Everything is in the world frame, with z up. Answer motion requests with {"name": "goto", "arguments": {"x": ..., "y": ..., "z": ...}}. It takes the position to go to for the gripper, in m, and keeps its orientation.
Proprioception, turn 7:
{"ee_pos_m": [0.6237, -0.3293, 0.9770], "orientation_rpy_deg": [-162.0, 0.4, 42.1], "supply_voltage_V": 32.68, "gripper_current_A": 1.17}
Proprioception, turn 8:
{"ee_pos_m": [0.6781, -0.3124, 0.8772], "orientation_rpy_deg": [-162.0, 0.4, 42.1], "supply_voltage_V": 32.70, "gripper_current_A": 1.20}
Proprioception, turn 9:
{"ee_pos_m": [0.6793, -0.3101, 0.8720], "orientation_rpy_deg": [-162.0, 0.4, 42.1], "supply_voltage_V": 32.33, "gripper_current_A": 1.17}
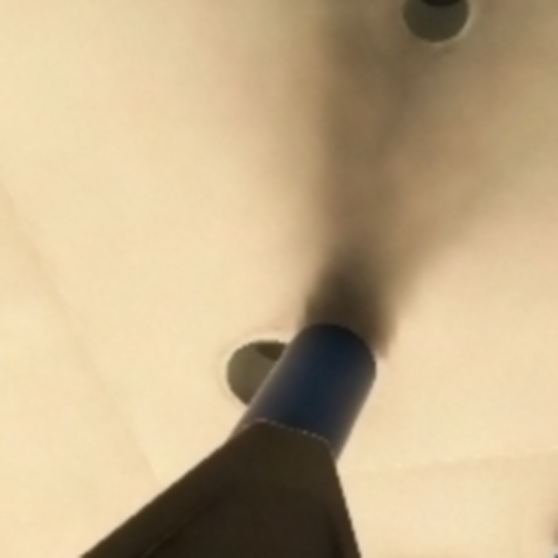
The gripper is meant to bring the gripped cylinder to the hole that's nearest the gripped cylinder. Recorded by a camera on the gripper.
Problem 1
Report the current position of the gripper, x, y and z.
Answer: [0.6793, -0.3101, 0.8720]

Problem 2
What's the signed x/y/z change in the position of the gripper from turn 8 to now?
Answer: [0.0012, 0.0023, -0.0052]

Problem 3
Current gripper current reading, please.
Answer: 1.17 A

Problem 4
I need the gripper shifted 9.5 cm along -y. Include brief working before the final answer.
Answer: Now at [0.6793, -0.3101, 0.8720]
Move by [0.0000, -0.0950, 0.0000]
x: 0.6793 + 0.0000 = 0.6793
y: -0.3101 - 0.0950 = -0.4051
z: 0.8720 + 0.0000 = 0.8720
Answer: {"name": "goto", "arguments": {"x": 0.6793, "y": -0.4051, "z": 0.8720}}
